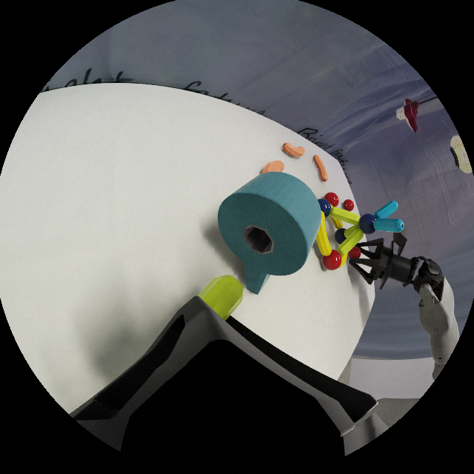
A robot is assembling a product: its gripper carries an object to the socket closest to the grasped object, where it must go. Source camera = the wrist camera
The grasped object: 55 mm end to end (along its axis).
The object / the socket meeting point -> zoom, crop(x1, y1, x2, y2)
crop(160, 200, 310, 350)
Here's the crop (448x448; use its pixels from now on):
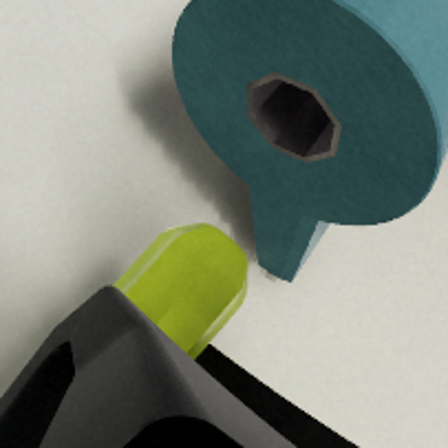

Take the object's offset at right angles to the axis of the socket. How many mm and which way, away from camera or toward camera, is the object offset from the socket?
1.3 mm away from the camera.

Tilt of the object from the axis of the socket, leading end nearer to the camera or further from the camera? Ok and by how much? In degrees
15° nearer

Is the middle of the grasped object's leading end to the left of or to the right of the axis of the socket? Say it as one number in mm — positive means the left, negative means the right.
-4.8

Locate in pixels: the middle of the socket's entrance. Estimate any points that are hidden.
(291, 120)

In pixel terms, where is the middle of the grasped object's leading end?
(226, 240)

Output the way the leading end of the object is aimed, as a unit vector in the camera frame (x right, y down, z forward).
[0.64, -0.69, 0.35]

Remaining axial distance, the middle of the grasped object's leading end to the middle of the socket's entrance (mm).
30.3 mm

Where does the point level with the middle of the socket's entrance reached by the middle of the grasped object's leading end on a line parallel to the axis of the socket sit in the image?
(306, 137)
